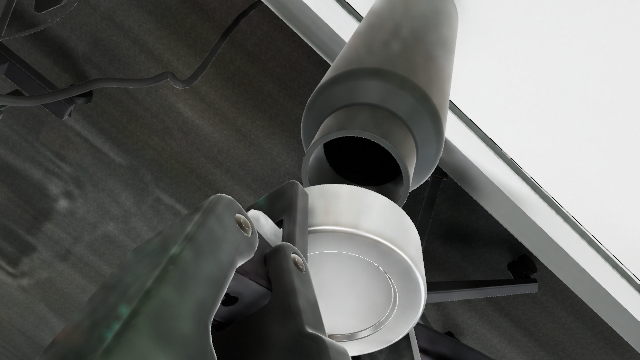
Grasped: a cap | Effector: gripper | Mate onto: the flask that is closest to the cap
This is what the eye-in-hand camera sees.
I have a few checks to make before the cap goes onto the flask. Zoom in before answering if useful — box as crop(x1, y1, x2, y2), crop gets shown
crop(180, 0, 540, 360)
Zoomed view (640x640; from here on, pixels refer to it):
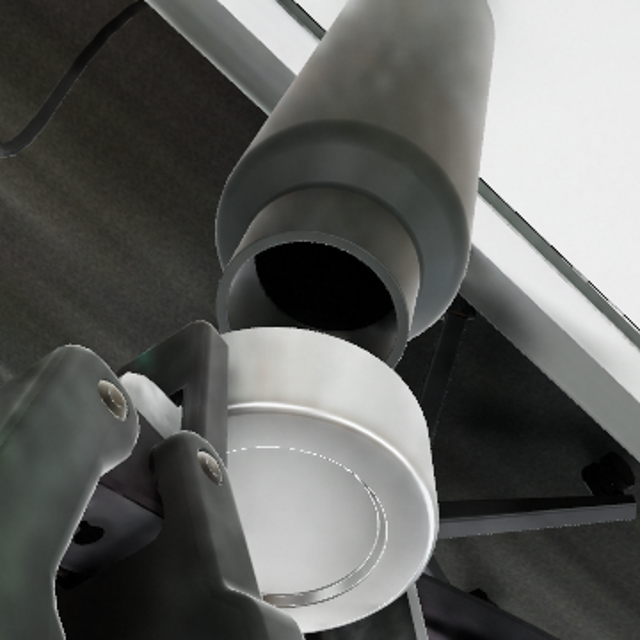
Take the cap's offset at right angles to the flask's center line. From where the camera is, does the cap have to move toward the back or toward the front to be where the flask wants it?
back
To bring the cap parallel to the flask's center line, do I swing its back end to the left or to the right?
Left
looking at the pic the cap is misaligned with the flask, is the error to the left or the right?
to the right
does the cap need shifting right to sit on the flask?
no
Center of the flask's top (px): (310,320)
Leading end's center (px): (278,447)
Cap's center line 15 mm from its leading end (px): (274,504)
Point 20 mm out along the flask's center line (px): (293,364)
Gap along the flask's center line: 58 mm
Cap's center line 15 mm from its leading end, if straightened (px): (259,500)
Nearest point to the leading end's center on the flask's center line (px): (253,472)
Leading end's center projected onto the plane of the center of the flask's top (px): (331,297)
